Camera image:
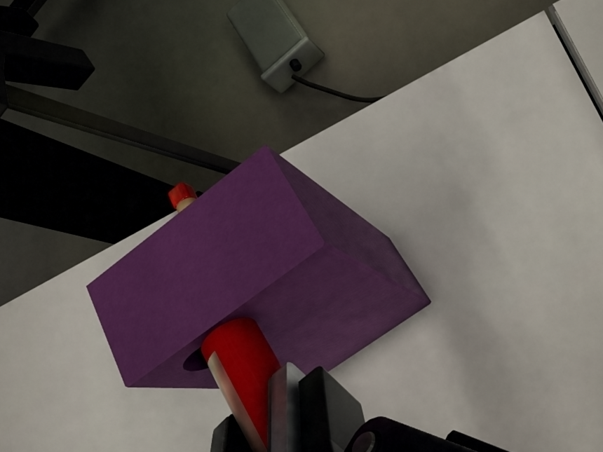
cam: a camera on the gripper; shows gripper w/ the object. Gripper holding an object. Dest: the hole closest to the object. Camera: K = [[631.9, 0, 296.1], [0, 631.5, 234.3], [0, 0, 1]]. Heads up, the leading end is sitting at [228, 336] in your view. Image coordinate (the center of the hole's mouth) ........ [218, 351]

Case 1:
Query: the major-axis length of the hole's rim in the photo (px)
76
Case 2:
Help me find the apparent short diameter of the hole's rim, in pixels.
24
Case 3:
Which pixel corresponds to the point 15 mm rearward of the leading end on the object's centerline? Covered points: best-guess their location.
[254, 383]
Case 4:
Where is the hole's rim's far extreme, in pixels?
[223, 361]
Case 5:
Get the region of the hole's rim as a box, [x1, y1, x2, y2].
[182, 331, 251, 371]
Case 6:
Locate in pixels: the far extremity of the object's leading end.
[234, 349]
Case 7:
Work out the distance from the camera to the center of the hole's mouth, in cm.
18.0 cm
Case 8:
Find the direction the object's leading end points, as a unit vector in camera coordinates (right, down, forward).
[-0.48, -0.70, 0.53]
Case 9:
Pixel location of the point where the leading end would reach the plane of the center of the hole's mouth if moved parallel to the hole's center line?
[226, 332]
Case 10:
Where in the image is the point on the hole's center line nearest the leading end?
[220, 355]
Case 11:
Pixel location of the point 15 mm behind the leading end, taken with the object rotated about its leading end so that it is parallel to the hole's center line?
[253, 387]
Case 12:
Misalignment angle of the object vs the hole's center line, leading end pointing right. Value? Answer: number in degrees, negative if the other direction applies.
-2
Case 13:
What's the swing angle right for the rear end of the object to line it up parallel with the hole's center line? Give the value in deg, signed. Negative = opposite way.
-2
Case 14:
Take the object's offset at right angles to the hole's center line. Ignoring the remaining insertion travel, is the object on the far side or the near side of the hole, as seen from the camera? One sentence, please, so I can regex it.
It is on the near side.
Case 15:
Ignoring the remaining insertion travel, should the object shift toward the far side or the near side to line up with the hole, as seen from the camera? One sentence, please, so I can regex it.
It should shift toward the far side.
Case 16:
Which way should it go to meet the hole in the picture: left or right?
Left
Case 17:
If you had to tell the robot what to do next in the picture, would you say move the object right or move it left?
I'd say move it left.
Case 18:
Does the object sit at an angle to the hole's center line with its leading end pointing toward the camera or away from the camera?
away
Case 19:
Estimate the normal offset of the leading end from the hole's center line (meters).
0.012
